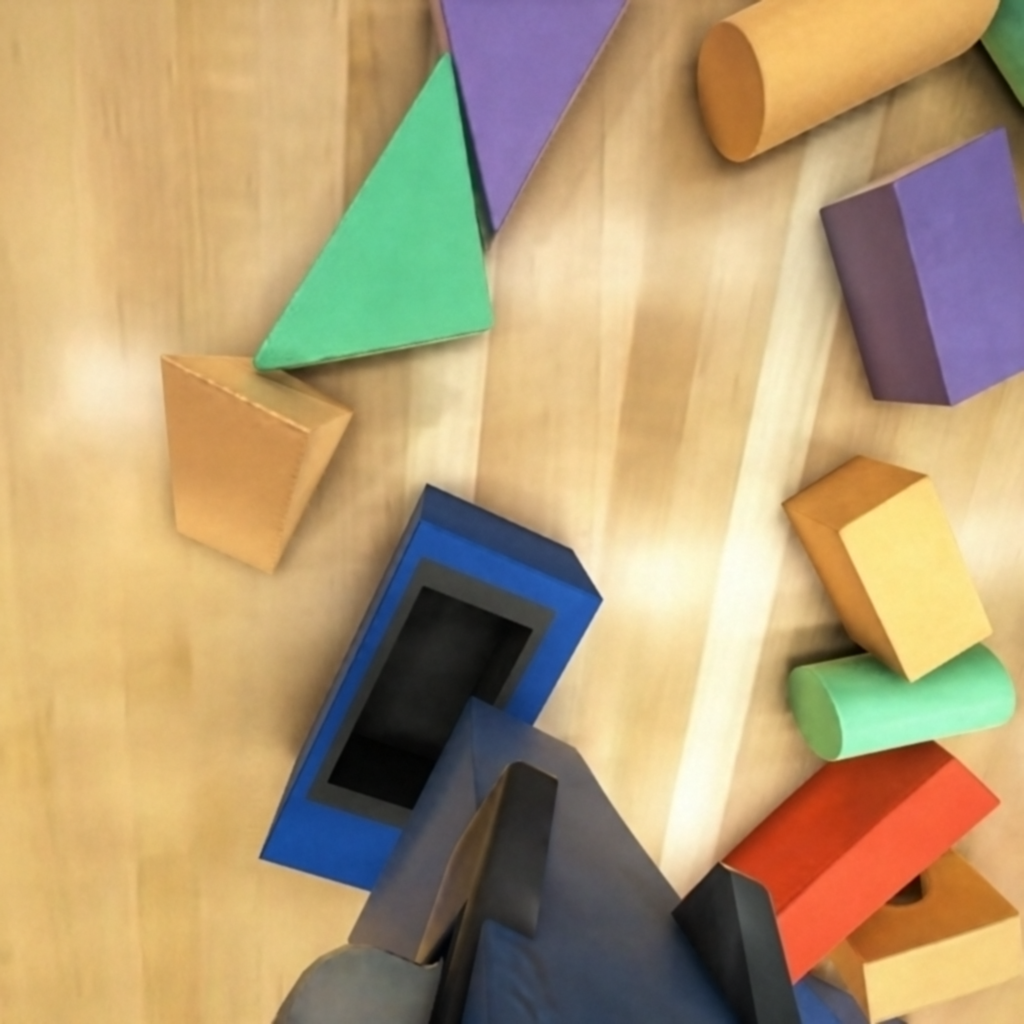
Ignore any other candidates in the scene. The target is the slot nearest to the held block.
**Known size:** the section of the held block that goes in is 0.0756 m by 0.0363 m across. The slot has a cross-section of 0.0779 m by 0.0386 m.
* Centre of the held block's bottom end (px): [466, 839]
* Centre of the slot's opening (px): [428, 707]
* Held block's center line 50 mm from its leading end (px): [467, 930]
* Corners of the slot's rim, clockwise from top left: [423, 583], [534, 629], [432, 817], [326, 782]
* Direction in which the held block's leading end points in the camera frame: [-0.08, 0.16, 0.98]
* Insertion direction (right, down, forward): [-0.10, -0.26, 0.96]
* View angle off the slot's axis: 33.2°
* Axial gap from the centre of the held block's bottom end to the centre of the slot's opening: 27.7 mm
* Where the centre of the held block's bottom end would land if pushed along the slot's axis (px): [464, 775]

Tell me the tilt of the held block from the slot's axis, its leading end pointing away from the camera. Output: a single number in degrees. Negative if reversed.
+24.1

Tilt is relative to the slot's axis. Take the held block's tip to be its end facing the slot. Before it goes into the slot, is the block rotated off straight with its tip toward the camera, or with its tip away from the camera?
It's rotated with its tip away from the camera.

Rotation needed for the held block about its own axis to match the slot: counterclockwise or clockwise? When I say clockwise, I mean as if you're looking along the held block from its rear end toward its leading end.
Counterclockwise

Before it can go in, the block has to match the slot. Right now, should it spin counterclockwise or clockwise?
counterclockwise

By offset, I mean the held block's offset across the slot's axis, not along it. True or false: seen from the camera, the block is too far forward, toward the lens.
False

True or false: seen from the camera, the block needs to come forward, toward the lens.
True

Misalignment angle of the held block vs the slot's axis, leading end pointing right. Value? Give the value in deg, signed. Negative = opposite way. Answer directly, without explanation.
+1.5
